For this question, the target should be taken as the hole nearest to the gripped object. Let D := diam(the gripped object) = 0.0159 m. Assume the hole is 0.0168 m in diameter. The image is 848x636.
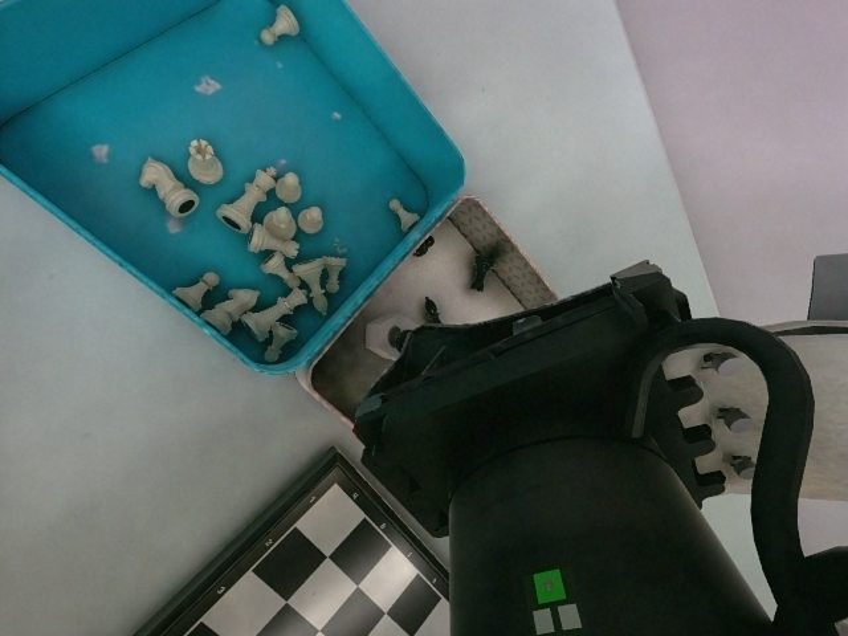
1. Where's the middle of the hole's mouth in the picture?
(399, 336)
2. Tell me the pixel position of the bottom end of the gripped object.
(406, 342)
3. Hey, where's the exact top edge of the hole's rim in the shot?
(400, 324)
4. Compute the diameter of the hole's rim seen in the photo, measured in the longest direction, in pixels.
25 px
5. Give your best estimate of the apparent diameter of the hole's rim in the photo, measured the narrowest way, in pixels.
23 px
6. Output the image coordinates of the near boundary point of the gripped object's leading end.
(394, 341)
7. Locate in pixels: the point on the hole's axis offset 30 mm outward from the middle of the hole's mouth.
(419, 337)
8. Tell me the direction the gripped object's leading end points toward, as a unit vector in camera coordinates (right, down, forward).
[-0.50, 0.04, 0.86]
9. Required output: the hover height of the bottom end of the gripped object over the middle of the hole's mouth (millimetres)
22.8 mm
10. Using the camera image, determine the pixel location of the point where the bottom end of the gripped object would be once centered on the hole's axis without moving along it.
(413, 337)
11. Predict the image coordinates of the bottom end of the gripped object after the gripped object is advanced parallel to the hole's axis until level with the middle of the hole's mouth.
(392, 341)
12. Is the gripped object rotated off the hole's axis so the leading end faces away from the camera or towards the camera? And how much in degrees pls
Unclear from this view: somewhere between 25° towards and 9° away. I'd look again from closer, or from another side.
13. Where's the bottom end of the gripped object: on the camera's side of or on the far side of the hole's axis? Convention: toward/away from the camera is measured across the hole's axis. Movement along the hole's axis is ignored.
Camera's side
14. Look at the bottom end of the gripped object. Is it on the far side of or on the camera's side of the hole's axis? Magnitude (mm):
Camera's side, 4.6 mm
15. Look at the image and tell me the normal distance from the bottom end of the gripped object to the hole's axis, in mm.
5.7 mm
